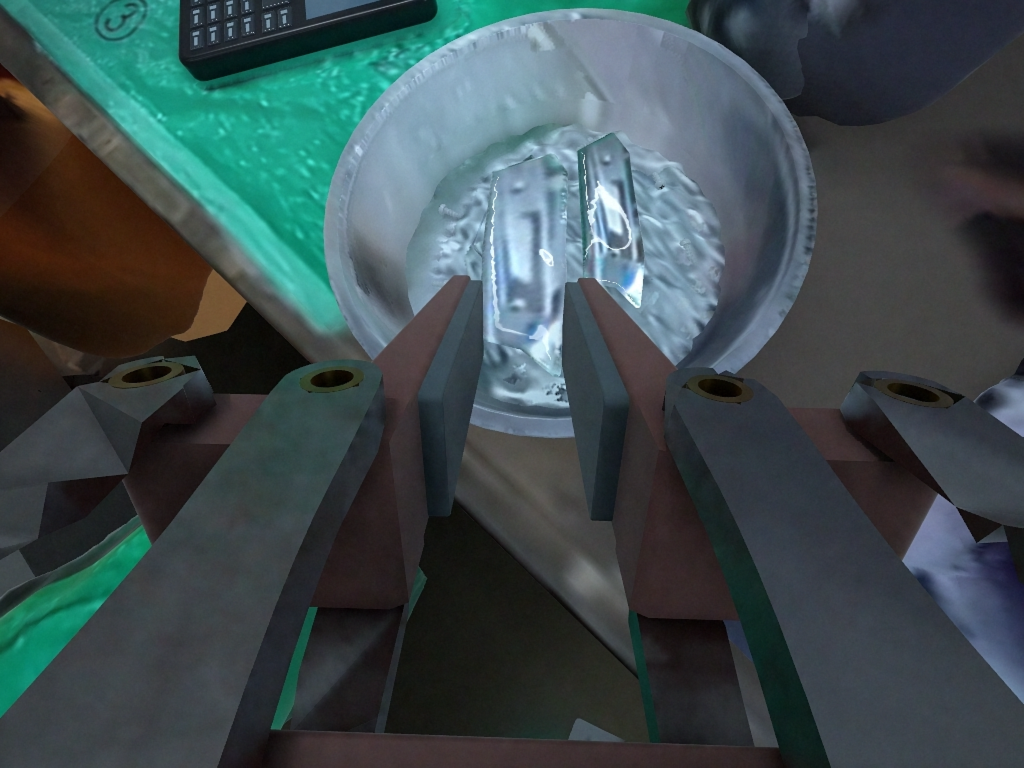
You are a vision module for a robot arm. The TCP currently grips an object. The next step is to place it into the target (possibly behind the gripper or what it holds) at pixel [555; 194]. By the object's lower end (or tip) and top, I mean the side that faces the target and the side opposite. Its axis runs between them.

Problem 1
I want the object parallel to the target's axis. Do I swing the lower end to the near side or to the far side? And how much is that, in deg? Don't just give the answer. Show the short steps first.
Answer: Lower end at (524, 256)
10 mm back along its center line: (526, 236)
If it were straight, that would be at (521, 234)
The difference has a component of 1.8 px to the near side
At about 3.63 px/mm, that's 1.8 / 3.63 = 0.5 mm
Its top leans asin(0.5 / 10) = 3° that way, so its lower end points to the far side
Answer: 3° to the near side

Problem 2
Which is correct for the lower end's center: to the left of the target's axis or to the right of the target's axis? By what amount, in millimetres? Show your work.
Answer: Lower end at (524, 256), target at (555, 194)
Gap along the axis ≈ 10.9 mm
Pushed straight in, it lands at (527, 276)
Its miss has a component of 34.1 px left
Scale that way ≈ 3.43 px/mm
Offset = 34.1 / 3.43 = 9.9 mm
Answer: 9.9 mm left

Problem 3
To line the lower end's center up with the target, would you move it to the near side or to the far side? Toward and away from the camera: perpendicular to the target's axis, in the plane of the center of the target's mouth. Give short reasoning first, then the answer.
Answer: Lower end at (524, 256), target at (555, 194)
Gap along the axis ≈ 10.9 mm
Pushed straight in, it lands at (527, 276)
Its miss has a component of 79.2 px to the near side
Scale that way ≈ 3.0 px/mm
Offset = 79.2 / 3.0 = 26.4 mm
Answer: Far side

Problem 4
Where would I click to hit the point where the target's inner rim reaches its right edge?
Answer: (796, 167)
